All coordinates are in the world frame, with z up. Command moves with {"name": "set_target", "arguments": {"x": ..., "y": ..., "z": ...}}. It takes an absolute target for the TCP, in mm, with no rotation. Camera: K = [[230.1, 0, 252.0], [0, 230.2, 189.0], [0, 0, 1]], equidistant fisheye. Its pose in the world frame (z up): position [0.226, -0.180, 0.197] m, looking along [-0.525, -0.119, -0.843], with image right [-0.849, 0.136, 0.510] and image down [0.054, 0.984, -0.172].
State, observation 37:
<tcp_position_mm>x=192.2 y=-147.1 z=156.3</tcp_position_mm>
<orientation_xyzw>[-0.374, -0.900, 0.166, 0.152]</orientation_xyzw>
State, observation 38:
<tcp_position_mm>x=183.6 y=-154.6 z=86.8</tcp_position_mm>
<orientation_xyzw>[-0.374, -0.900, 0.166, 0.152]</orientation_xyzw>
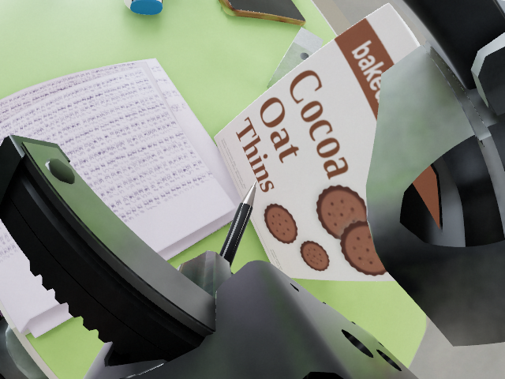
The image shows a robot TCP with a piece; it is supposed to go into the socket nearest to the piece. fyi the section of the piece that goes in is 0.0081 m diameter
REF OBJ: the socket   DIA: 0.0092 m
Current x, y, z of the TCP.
x=183.6 y=-154.6 z=86.8
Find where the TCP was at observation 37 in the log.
x=192.2 y=-147.1 z=156.3
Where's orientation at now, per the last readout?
[-0.374, -0.900, 0.166, 0.152]
